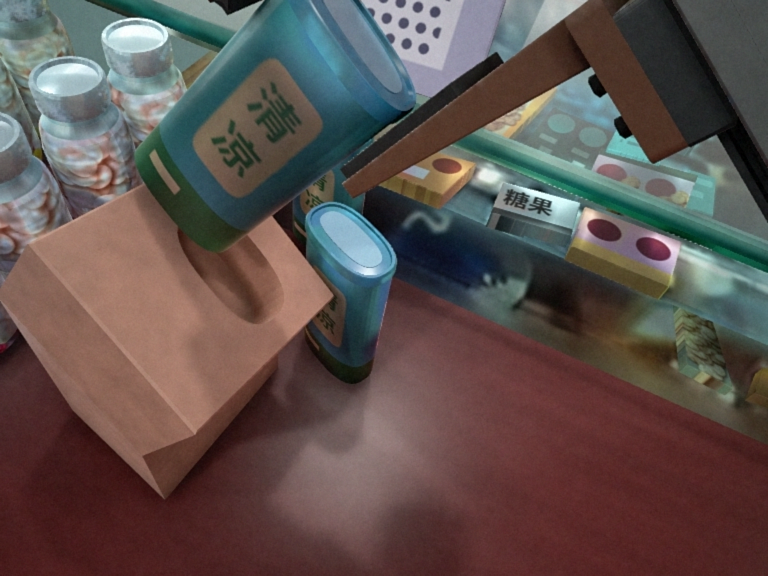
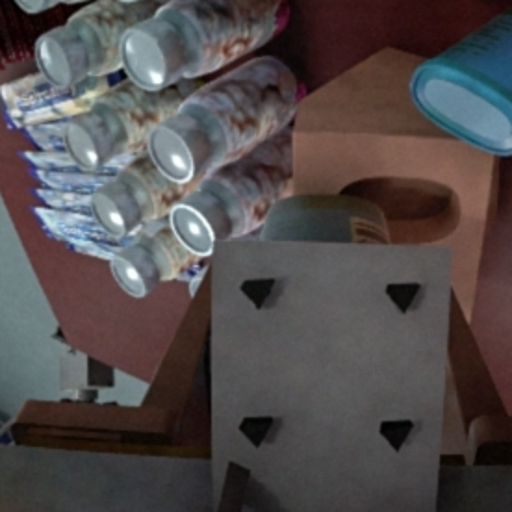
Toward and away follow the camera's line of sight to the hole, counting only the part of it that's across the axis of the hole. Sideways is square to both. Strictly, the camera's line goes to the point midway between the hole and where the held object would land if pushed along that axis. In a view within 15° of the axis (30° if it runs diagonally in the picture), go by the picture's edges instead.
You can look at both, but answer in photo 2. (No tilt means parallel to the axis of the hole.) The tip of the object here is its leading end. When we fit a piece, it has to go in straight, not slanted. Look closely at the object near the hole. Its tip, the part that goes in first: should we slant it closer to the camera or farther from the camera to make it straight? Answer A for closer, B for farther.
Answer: A
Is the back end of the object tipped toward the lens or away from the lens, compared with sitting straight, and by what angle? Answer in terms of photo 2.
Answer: Toward the lens, 5°
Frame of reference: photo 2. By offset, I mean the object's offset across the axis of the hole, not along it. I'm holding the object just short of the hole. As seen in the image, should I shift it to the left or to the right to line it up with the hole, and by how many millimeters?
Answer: To the right, 24.4 mm
